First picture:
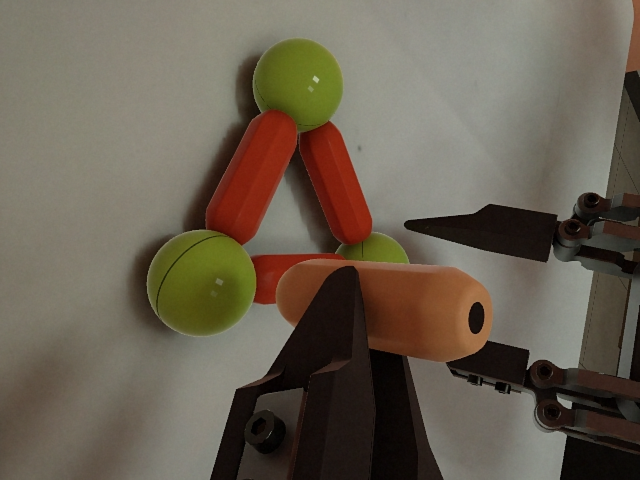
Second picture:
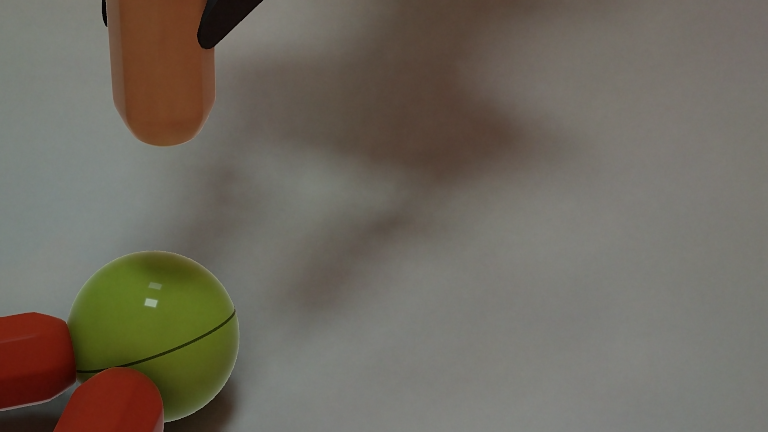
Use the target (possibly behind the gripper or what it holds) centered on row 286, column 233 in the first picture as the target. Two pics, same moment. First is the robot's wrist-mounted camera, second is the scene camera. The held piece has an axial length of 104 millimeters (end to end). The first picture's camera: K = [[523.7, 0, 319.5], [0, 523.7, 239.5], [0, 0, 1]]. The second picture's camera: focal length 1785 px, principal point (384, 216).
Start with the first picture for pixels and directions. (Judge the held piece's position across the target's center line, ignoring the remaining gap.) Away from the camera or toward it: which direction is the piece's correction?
Away from the camera.
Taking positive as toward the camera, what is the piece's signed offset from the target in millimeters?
+4.1 mm
